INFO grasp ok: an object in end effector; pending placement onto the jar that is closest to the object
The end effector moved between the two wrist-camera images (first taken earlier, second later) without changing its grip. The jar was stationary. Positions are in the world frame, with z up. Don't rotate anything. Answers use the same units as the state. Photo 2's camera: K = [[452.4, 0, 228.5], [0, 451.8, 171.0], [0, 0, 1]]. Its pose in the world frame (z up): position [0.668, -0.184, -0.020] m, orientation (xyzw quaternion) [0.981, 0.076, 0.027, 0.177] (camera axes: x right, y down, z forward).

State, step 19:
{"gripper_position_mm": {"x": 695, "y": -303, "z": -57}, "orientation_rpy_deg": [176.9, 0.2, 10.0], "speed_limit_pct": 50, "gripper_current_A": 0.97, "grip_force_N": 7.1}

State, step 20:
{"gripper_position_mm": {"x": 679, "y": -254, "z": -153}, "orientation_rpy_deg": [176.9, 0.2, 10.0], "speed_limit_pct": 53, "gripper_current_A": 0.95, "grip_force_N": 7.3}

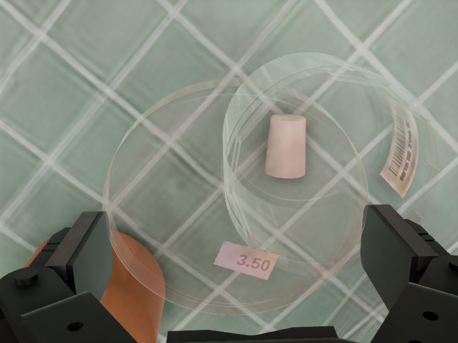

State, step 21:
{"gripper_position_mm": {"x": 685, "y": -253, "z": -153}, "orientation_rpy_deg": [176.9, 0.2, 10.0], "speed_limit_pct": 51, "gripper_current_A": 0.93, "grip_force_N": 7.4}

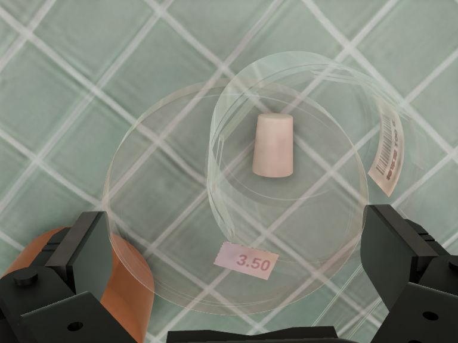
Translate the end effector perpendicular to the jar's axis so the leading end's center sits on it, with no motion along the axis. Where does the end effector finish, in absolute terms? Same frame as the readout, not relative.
{"x": 714, "y": -246, "z": -153}
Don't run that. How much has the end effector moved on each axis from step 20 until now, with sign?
{"x": 6, "y": 1, "z": 0}
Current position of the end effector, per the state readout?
{"x": 685, "y": -253, "z": -153}
